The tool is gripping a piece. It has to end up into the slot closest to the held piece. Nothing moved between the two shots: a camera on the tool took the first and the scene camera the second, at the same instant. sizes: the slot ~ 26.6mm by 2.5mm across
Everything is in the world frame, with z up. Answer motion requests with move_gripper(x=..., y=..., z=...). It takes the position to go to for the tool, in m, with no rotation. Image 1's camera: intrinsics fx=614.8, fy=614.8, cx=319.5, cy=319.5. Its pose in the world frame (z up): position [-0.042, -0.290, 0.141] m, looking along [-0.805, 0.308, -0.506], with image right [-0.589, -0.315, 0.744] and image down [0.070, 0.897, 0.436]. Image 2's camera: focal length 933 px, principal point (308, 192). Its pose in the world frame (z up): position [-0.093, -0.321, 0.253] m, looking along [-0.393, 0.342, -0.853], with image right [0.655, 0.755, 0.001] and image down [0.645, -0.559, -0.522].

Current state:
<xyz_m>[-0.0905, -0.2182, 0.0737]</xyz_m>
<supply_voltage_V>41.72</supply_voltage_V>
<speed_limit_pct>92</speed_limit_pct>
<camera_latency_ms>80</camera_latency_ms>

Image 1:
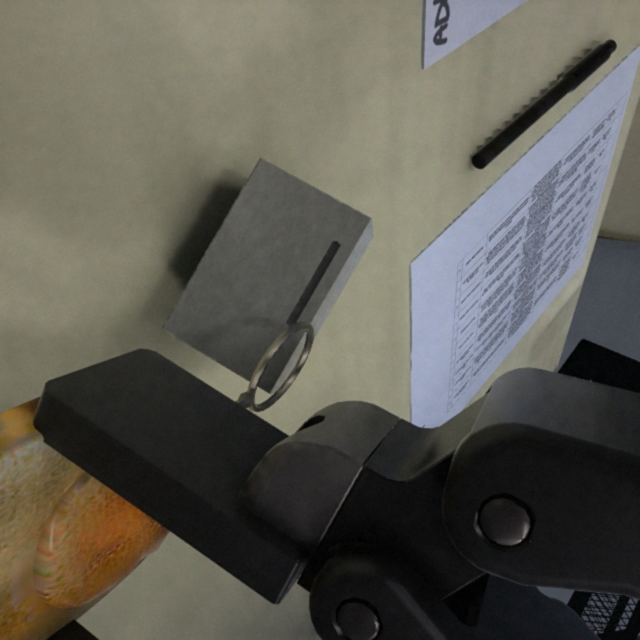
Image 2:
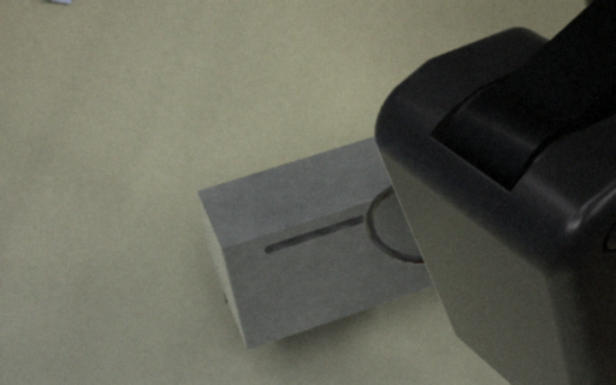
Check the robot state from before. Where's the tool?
[-0.0905, -0.2182, 0.0737]
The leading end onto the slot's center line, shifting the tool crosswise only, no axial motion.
move_gripper(x=-0.0935, y=-0.2355, z=0.0660)
